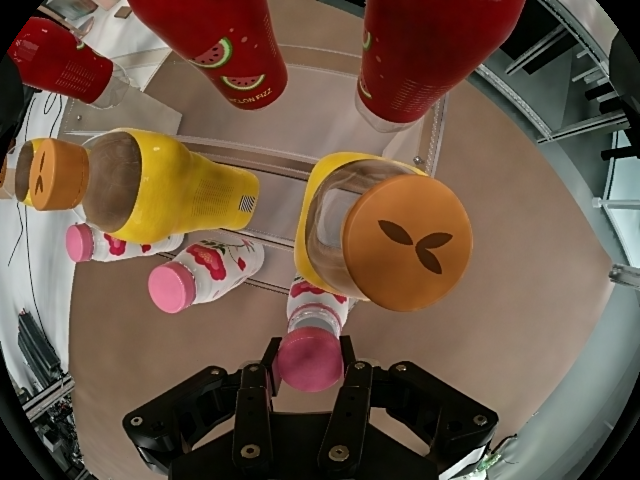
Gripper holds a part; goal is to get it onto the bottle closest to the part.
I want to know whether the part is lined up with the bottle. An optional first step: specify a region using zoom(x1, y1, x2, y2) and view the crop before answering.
zoom(250, 280, 380, 410)
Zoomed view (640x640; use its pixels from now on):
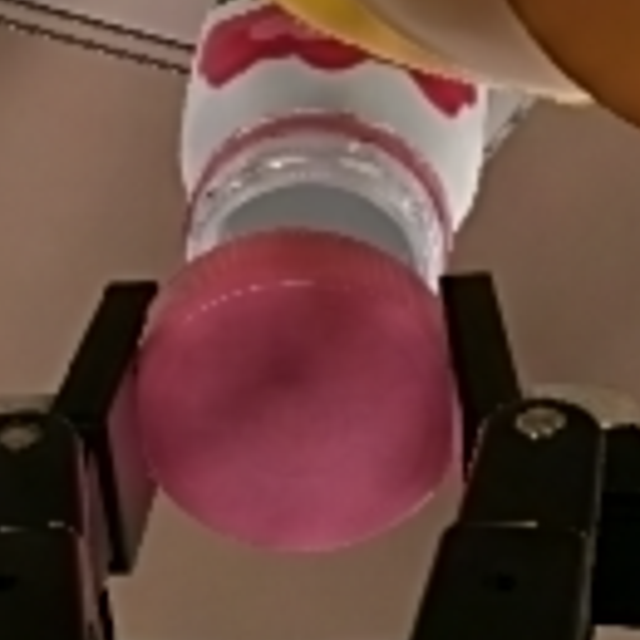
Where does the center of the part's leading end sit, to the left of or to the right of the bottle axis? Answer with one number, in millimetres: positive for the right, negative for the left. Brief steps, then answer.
Leading end at (298, 378), bottle at (310, 280)
Gap along the axis ≈ 26.2 mm
Pushed straight on, it lands at (313, 282)
Its miss has a component of 2.9 px to the right
Scale that way ≈ 7.0 px/mm
Offset = 2.9 / 7.0 = 0.4 mm
Answer: 0.4
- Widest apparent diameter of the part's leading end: 330 px
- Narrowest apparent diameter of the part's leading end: 282 px
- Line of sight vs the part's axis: 27°
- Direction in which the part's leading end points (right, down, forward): [0.01, -0.01, 1.00]
